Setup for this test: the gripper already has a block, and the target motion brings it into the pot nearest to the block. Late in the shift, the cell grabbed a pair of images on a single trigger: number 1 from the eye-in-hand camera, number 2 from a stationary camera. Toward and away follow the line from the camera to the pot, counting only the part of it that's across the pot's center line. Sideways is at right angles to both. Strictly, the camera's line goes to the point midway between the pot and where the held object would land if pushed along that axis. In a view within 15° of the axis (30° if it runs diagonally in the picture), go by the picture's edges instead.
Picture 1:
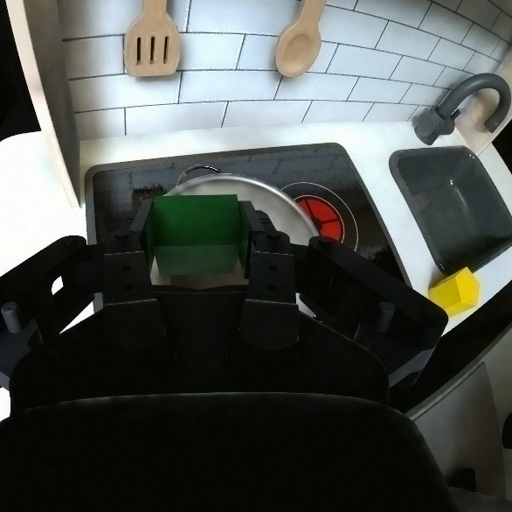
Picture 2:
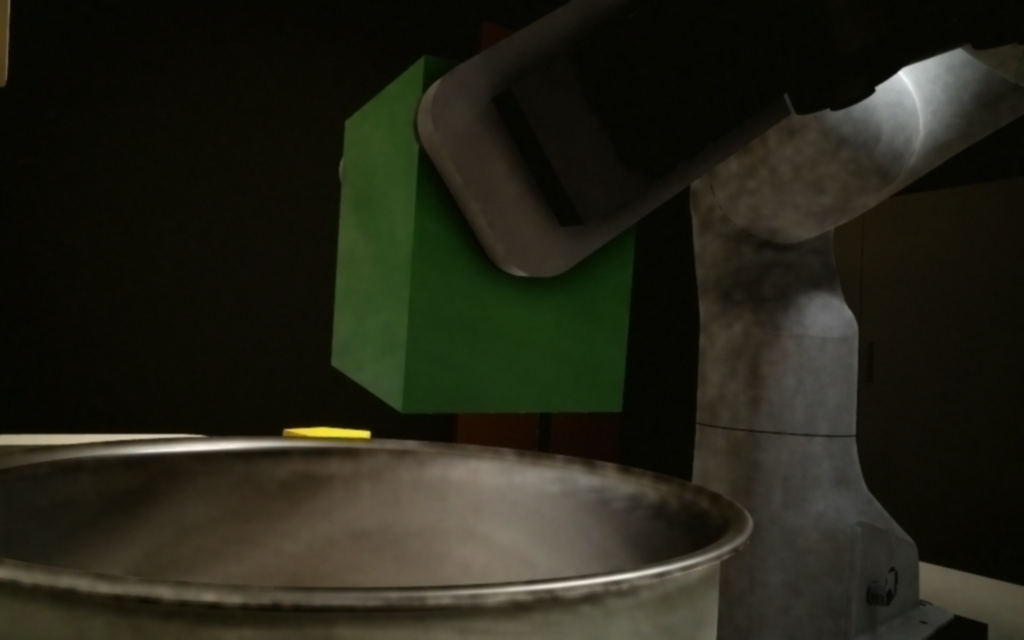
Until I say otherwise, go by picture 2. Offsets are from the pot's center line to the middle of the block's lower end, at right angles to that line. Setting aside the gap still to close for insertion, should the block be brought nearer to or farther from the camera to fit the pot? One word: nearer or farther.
farther

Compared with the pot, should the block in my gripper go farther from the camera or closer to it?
It should go farther from the camera.

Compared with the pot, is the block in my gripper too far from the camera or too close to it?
It's too close to the camera.

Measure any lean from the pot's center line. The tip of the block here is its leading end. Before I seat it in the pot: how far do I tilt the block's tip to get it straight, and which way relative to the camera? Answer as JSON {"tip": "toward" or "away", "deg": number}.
{"tip": "toward", "deg": 6}

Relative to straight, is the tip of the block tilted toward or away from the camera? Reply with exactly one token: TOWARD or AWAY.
AWAY

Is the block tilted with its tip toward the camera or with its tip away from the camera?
It's tilted 6° with its tip away from the camera.

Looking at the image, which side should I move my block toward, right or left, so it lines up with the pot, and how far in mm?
Left, 13.4 mm

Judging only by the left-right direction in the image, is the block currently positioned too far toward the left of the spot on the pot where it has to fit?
No
